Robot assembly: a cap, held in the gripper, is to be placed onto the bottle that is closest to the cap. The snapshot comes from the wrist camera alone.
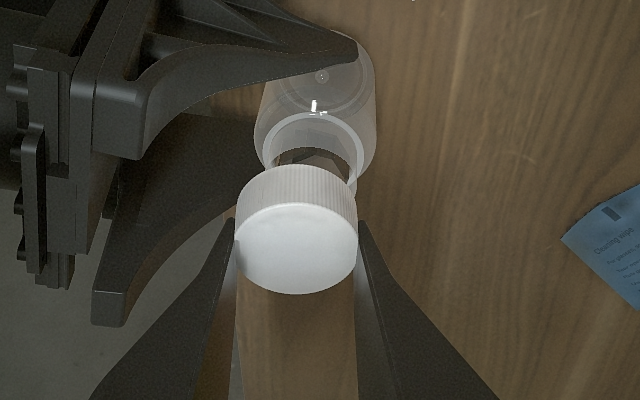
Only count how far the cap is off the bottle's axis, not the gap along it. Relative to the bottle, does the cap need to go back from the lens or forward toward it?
Back from the lens, 5.1 mm.
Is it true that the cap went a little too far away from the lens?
No
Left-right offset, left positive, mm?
3.4 mm
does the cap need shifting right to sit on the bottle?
yes
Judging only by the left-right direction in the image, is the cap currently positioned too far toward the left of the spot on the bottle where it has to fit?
Yes
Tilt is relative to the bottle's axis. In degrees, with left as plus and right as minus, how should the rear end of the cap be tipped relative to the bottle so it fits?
+4°
